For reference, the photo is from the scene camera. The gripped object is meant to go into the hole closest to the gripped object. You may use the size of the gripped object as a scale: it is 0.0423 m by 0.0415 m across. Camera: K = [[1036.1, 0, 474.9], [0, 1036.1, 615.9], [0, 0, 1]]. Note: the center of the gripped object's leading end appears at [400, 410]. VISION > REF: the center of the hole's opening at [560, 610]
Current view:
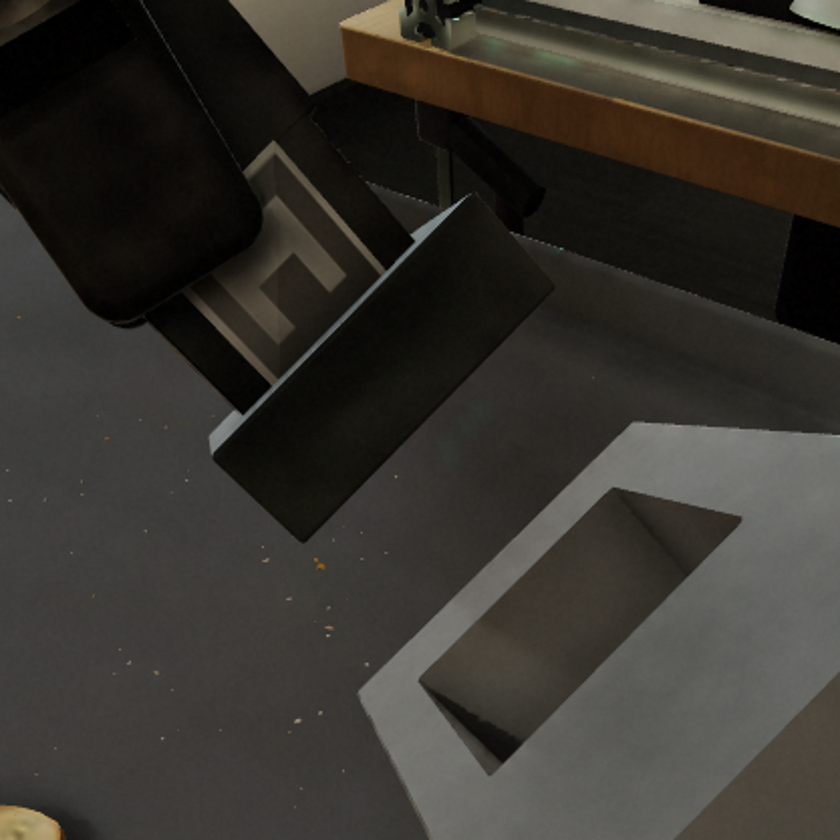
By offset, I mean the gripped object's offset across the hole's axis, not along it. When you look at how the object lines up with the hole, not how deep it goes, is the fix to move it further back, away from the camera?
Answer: No

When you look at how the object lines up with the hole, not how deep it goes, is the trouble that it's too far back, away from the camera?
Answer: Yes

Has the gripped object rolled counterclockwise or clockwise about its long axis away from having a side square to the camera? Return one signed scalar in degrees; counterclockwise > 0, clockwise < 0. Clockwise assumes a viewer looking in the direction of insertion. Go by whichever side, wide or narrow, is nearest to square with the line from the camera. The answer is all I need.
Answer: +7
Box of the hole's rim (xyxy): [416, 486, 750, 777]
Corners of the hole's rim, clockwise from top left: [416, 679], [612, 486], [750, 518], [488, 777]
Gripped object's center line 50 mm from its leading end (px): [99, 94]
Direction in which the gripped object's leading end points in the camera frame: [0.67, 0.67, 0.33]
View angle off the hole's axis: 69 degrees
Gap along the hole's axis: 35.1 mm
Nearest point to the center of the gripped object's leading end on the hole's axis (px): [389, 424]
